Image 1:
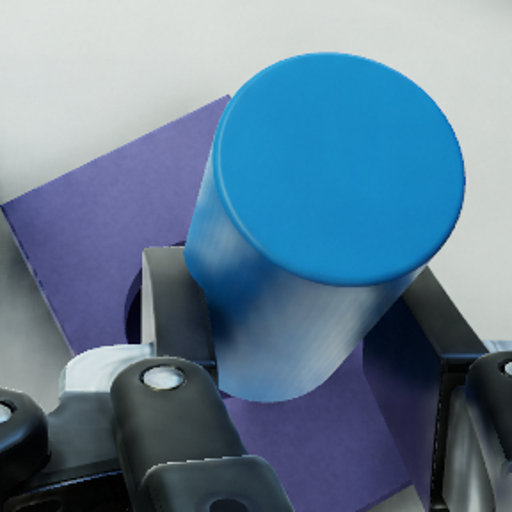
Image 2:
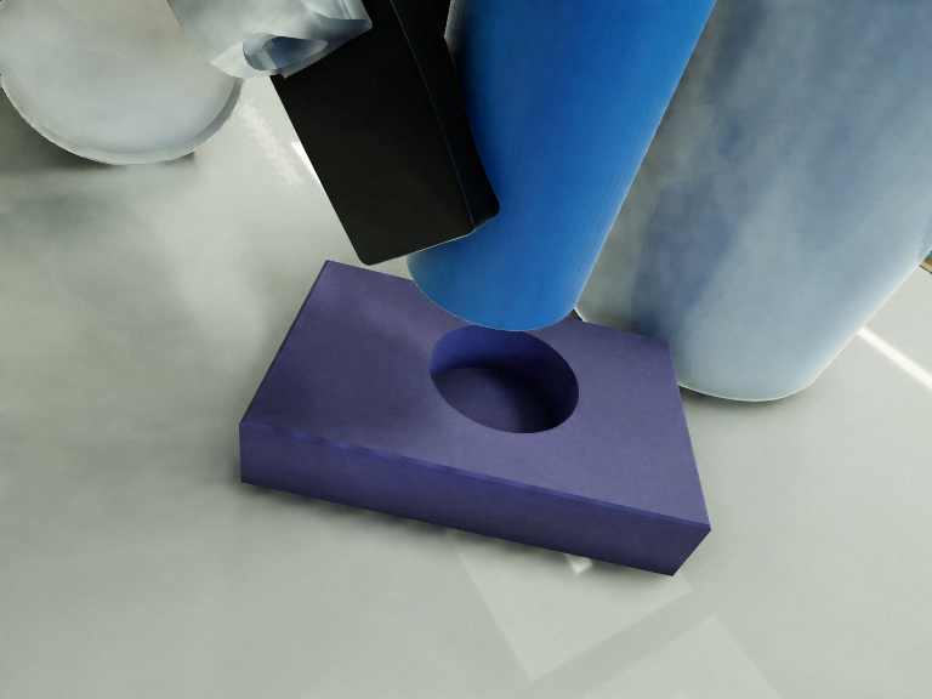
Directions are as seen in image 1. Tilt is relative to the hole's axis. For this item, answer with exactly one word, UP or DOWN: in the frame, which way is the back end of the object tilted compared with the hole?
UP

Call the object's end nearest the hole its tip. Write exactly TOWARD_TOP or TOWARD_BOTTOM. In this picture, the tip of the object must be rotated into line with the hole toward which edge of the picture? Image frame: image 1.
TOWARD_TOP

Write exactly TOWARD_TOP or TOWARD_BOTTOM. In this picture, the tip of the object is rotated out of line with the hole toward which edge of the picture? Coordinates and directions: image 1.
TOWARD_BOTTOM

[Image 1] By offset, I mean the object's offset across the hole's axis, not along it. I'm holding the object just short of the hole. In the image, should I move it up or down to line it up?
up

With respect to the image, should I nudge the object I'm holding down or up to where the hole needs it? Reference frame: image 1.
up

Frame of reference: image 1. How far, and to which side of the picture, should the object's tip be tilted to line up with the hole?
3° to the right

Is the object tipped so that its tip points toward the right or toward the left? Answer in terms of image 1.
Its tip points toward the left.

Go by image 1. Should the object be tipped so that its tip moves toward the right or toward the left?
Its tip should move toward the right.

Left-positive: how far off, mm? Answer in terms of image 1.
-8 mm

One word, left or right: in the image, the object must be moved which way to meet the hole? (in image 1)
left
